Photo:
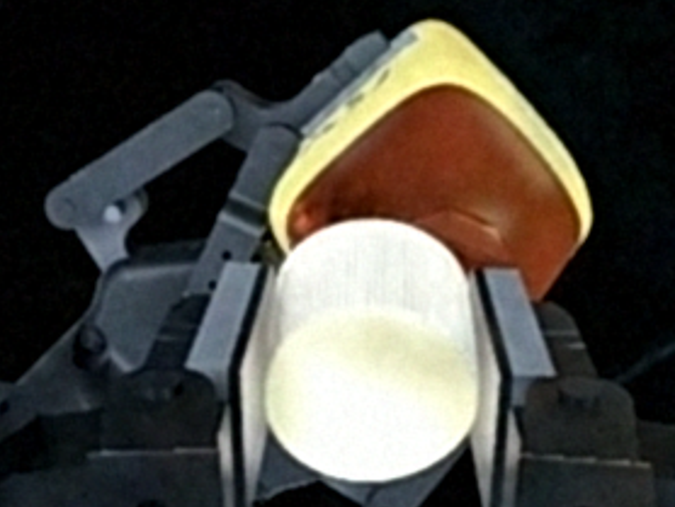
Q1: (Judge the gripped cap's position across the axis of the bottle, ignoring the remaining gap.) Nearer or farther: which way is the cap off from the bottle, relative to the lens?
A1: Nearer
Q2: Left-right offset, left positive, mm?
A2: 12 mm
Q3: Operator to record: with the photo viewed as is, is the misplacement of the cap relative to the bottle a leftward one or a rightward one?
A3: Leftward
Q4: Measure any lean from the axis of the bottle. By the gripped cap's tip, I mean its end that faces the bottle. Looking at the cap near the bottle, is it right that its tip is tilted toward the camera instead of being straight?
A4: Yes
